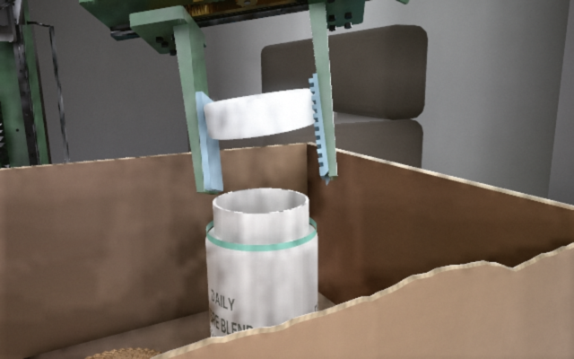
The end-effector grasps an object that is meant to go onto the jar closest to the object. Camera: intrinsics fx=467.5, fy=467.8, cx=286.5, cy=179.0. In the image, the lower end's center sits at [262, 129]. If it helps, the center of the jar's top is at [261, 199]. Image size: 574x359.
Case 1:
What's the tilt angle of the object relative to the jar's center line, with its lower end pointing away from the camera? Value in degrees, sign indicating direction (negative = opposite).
-0.5

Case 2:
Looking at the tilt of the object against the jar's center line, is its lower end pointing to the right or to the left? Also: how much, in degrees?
right, 7.4°

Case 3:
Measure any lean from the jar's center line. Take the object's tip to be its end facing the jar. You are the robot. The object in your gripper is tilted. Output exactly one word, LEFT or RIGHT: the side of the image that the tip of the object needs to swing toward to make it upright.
LEFT

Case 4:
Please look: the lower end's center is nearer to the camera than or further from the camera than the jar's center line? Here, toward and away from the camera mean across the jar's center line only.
further

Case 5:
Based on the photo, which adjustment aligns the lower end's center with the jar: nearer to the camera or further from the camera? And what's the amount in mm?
nearer, 16.4 mm

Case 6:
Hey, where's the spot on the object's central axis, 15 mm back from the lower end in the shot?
[257, 97]

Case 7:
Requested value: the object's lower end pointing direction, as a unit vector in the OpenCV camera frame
[0.14, 0.97, 0.22]

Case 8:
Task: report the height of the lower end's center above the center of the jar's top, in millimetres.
29.5 mm

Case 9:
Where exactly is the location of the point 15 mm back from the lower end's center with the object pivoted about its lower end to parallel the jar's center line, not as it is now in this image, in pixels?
[262, 97]

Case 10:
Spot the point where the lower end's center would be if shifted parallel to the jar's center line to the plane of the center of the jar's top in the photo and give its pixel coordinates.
[264, 190]

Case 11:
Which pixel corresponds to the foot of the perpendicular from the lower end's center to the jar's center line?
[259, 134]

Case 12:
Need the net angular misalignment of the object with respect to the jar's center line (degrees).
7.5°
